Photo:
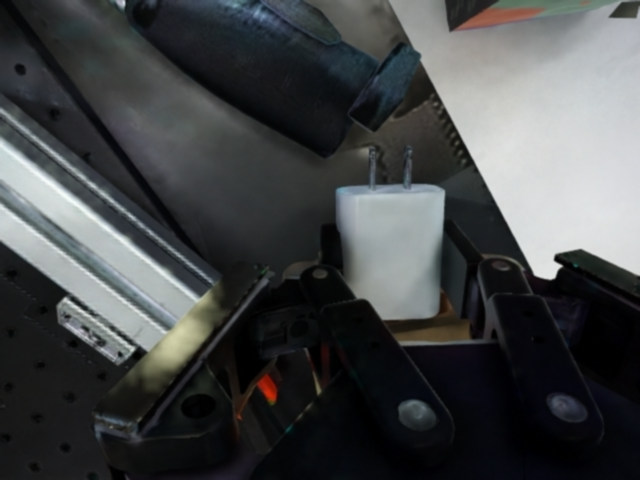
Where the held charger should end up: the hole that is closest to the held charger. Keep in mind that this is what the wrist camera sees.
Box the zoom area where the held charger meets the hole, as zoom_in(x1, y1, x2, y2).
zoom_in(200, 40, 540, 380)
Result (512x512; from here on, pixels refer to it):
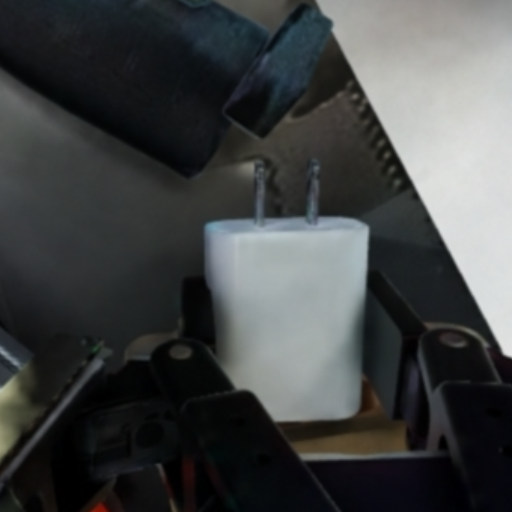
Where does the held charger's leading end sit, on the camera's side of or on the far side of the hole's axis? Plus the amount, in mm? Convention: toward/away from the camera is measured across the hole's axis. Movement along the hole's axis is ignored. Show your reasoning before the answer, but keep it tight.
Leading end at (282, 403), hole at (305, 401)
Gap along the axis ≈ 4.7 mm
Pushed straight in, it lands at (284, 419)
Its miss has a component of 15.9 px towards the camera
Scale that way ≈ 1.61 px/mm
Offset = 15.9 / 1.61 = 9.9 mm
=> 9.9 mm to the camera's side
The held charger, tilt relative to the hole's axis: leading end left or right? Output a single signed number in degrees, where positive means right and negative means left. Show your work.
Leading end at (282, 403)
50 mm back along its center line: (284, 213)
If it were straight, that would be at (256, 215)
The difference has a component of 27.8 px right
At about 4.16 px/mm, that's 27.8 / 4.16 = 6.7 mm
Its rear end leans asin(6.7 / 50) = 8° that way, so its leading end points left
=> -8
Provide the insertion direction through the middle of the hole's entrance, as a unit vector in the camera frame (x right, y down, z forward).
[0.17, 0.95, 0.25]
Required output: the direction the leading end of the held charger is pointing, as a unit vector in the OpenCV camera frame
[0.03, 0.97, 0.26]
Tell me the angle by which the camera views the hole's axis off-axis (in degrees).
65
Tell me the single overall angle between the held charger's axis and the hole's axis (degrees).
8
